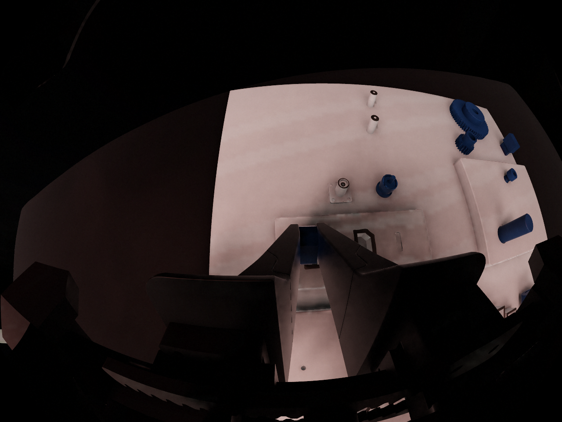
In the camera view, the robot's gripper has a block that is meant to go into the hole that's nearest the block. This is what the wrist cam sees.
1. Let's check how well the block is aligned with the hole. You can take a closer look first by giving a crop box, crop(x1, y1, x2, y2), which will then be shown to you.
crop(270, 200, 370, 300)
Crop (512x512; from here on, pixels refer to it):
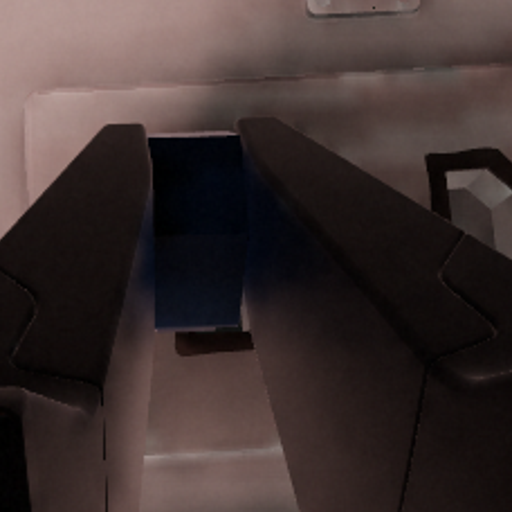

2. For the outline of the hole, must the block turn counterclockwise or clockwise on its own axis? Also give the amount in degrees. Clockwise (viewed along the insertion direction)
1° counterclockwise

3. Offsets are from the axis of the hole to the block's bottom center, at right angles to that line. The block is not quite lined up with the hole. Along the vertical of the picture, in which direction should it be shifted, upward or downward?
Upward

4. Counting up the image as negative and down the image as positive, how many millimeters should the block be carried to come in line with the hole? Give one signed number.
-2.2 mm

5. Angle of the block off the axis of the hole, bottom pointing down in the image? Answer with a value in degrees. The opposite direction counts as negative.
4

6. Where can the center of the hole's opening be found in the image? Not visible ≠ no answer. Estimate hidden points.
(217, 259)

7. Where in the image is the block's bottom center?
(182, 253)

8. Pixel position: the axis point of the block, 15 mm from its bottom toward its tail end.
(190, 217)

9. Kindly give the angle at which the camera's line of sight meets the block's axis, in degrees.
15

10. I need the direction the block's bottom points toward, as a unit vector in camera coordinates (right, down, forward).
[0.05, 0.42, 0.91]

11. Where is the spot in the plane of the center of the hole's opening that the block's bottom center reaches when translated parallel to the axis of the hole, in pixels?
(176, 277)

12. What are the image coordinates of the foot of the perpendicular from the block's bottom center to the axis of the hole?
(228, 233)
